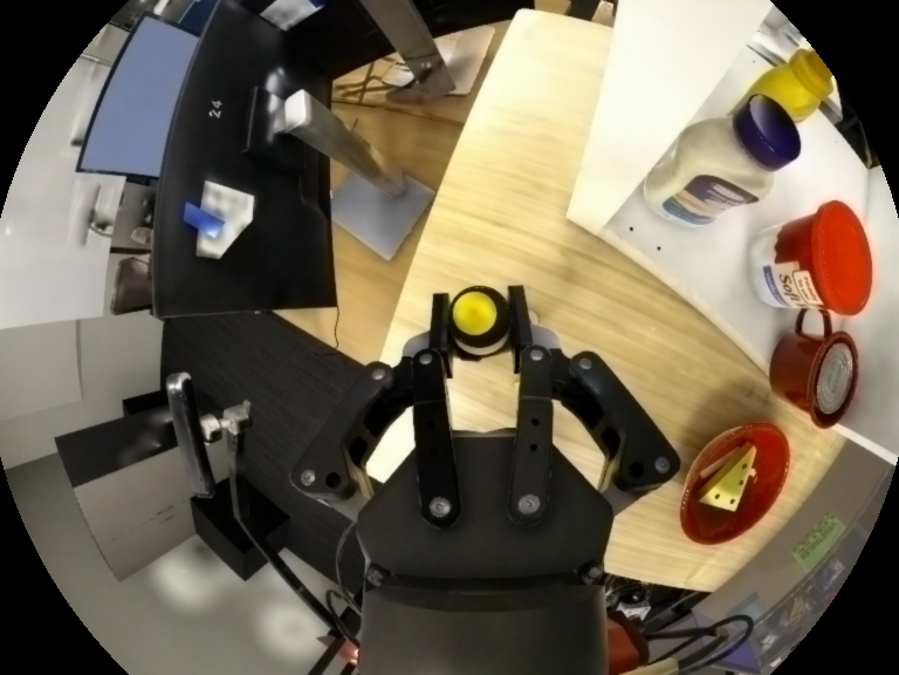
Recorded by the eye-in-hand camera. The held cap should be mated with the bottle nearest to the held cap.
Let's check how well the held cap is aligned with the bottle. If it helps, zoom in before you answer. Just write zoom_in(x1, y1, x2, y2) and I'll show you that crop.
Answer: zoom_in(420, 270, 540, 390)
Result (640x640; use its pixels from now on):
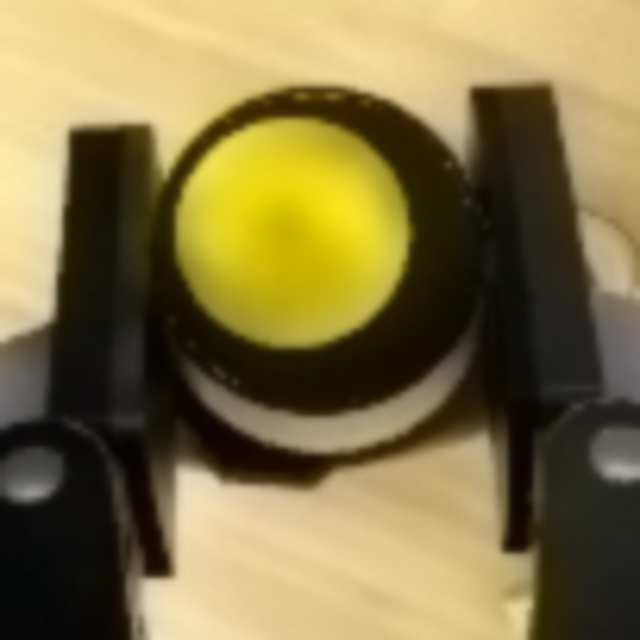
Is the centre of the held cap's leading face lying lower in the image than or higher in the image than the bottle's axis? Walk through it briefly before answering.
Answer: Leading end at (323, 289), bottle at (271, 373)
Gap along the axis ≈ 12.2 mm
Pushed straight on, it lands at (342, 281)
Its miss has a component of 94.0 px toward the top of the picture
Scale that way ≈ 9.38 px/mm
Offset = 94.0 / 9.38 = 10.0 mm
So: Higher
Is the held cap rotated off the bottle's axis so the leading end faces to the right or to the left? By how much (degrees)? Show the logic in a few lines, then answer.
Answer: Leading end at (323, 289)
20 mm back along its center line: (318, 257)
If it were straight, that would be at (283, 304)
The difference has a component of 33.7 px to the right
At about 11.41 px/mm, that's 33.7 / 11.41 = 3.0 mm
Its rear end leans asin(3.0 / 20) = 9° that way, so its leading end points to the left
So: 9 deg left
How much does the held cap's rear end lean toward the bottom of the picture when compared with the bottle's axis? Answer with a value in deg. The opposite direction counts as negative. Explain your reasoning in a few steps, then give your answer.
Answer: Leading end at (323, 289)
20 mm back along its center line: (318, 257)
If it were straight, that would be at (283, 304)
The difference has a component of 47.5 px toward the top of the picture
At about 11.48 px/mm, that's 47.5 / 11.48 = 4.1 mm
Its rear end leans asin(4.1 / 20) = 12° that way, so its leading end points toward the bottom of the picture
So: -12
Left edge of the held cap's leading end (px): (160, 282)
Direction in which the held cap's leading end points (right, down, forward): [0.11, 0.10, 0.99]
